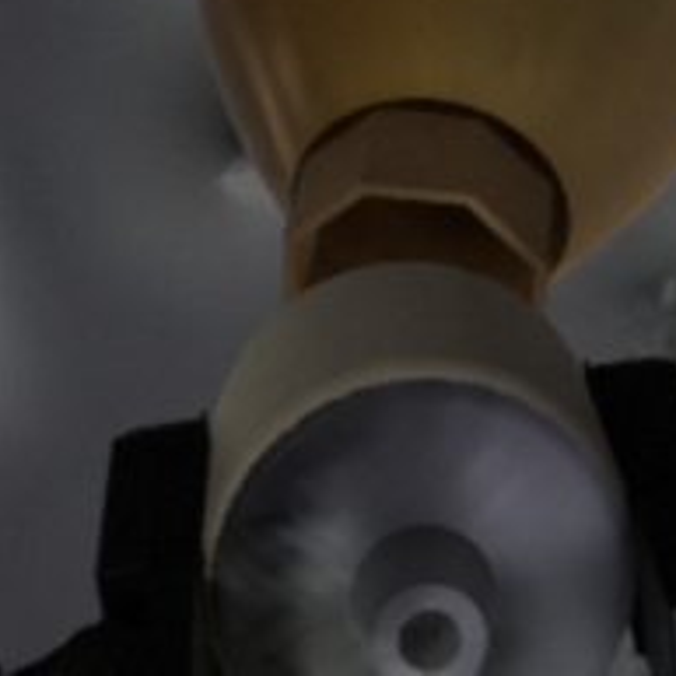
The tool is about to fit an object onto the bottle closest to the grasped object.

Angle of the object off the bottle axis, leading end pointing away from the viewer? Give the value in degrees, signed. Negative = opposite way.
23
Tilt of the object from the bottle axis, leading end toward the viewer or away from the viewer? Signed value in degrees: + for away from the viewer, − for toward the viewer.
23
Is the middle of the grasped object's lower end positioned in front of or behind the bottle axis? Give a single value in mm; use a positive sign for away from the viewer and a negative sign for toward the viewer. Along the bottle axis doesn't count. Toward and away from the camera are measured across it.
-6.4
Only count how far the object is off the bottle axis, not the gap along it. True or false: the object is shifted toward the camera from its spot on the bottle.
True
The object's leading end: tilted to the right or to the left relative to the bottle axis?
Left
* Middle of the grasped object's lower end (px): (404, 446)
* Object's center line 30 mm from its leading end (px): (426, 631)
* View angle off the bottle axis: 43 degrees
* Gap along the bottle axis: 26.5 mm
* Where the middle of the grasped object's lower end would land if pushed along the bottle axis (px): (435, 253)
